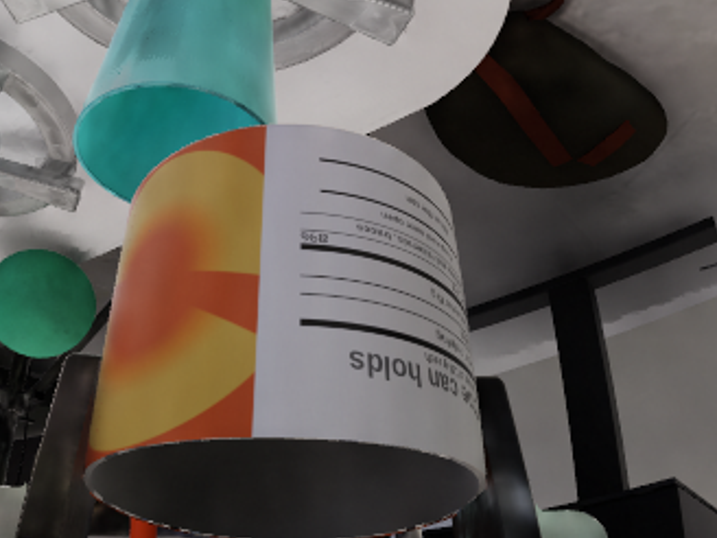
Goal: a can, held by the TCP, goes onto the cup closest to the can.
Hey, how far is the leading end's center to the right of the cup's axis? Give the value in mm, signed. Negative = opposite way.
26
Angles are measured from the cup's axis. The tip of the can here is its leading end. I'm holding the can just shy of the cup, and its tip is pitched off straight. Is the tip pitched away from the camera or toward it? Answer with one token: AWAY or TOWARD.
AWAY
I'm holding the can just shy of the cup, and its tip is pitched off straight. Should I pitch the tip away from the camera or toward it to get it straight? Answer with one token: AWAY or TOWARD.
TOWARD
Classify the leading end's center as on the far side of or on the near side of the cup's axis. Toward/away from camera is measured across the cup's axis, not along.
near side
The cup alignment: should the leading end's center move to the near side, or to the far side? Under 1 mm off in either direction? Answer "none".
far side
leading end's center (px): [289, 234]
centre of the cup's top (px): [175, 157]
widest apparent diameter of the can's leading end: 320 px
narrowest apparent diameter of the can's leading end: 195 px
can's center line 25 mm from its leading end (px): [288, 344]
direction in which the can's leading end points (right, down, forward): [0.05, -0.72, 0.69]
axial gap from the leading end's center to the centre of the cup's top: 24 mm
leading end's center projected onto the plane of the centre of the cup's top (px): [292, 144]
